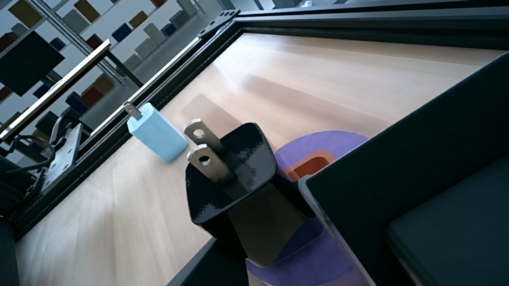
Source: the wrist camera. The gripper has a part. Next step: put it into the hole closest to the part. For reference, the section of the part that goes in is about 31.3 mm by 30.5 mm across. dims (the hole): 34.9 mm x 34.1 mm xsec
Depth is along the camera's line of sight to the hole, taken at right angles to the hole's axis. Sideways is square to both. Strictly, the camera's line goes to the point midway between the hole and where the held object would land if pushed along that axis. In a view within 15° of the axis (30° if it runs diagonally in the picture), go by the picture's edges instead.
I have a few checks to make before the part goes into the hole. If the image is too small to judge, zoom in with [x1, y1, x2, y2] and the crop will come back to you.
[90, 20, 350, 280]
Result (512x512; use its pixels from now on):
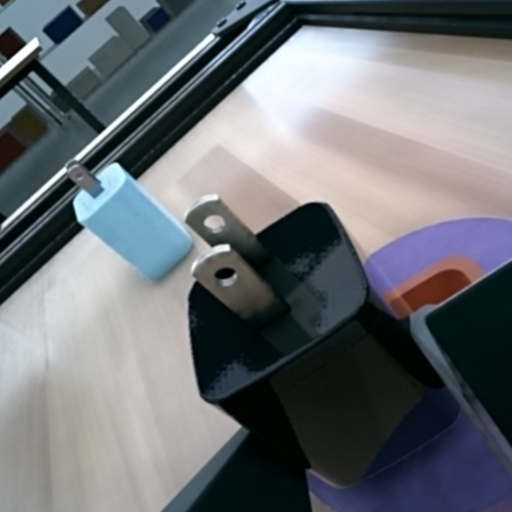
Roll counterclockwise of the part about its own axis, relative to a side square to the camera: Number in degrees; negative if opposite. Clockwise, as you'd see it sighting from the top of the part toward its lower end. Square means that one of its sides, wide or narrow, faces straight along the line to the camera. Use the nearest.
-20
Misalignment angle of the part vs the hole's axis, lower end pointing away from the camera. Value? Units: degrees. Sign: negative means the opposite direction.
6
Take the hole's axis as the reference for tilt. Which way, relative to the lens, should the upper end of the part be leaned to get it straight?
Away from the lens
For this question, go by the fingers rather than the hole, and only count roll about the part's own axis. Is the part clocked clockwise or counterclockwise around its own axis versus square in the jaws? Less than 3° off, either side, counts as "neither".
neither
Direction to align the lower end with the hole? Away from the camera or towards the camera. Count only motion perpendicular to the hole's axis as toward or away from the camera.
Away
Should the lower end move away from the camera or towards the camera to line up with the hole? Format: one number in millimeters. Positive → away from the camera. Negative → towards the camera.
8
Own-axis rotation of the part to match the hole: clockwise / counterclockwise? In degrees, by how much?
Clockwise, 1°
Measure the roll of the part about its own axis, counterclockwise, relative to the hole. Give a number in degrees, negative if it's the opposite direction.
1
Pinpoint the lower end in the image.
(374, 394)
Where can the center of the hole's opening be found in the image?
(419, 345)
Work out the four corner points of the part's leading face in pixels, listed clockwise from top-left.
(293, 375), (411, 301), (477, 417), (329, 503)
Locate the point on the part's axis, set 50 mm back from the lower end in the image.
(219, 246)
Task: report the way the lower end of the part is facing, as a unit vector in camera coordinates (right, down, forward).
[0.50, 0.59, 0.63]
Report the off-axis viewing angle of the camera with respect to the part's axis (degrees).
37°
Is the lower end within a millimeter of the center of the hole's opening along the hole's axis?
No
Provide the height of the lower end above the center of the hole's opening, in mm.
8 mm
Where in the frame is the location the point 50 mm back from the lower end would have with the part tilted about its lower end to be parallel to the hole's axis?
(208, 234)
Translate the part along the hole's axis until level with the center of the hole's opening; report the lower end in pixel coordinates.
(393, 412)
